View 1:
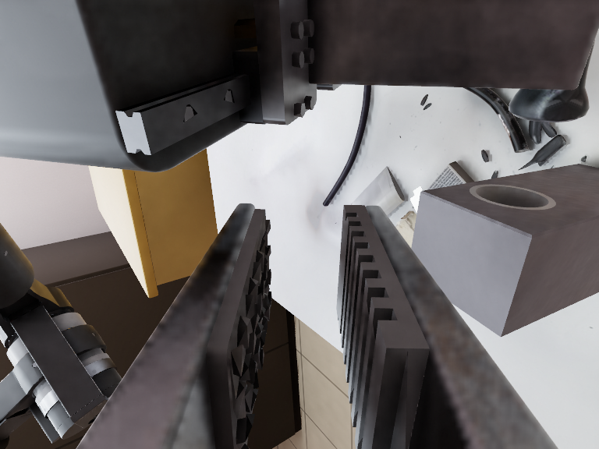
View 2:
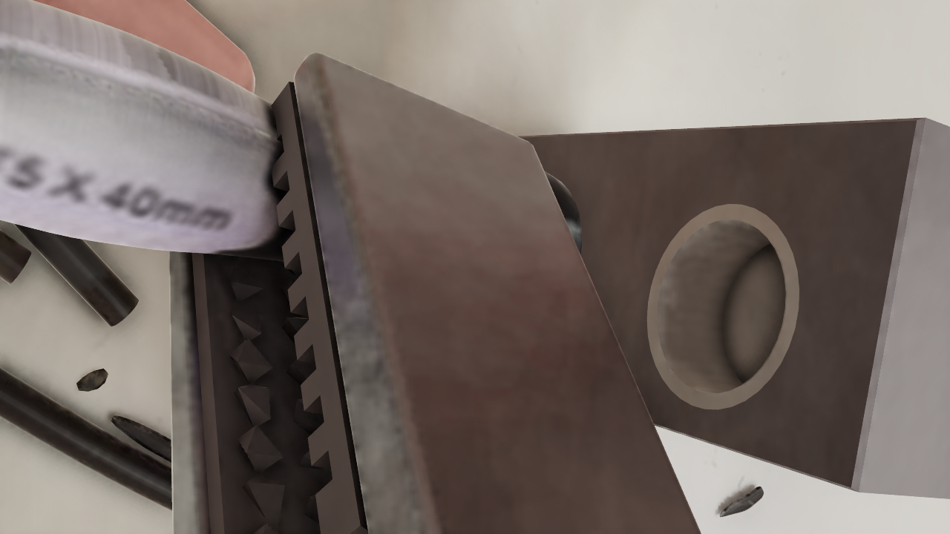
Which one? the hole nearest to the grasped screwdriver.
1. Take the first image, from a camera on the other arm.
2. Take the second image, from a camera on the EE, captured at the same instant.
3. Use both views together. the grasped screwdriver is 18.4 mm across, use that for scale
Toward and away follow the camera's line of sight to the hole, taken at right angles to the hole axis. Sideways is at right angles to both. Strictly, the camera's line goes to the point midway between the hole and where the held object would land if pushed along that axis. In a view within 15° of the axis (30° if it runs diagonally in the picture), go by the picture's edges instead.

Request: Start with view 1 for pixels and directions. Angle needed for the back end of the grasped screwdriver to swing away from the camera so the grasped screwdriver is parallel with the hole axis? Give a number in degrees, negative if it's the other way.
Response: 8.4
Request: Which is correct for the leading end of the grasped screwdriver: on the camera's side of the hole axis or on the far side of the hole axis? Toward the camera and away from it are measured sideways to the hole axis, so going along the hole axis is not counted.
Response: far side
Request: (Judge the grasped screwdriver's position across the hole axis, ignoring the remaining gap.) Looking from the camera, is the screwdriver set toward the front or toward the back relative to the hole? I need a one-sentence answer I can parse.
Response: It is set toward the back.
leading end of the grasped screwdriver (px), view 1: (544,116)
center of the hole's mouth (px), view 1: (510,195)
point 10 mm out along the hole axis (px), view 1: (519,163)
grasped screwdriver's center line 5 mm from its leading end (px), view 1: (549,97)
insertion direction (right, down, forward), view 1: [-0.02, 0.91, 0.41]
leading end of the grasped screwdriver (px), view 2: (527,260)
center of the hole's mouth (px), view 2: (716,305)
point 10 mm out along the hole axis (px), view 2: (648,292)
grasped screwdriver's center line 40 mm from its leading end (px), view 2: (156,154)
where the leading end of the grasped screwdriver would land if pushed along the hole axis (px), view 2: (692,293)
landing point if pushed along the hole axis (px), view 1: (522,194)
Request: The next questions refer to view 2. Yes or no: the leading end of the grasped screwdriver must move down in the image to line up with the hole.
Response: yes
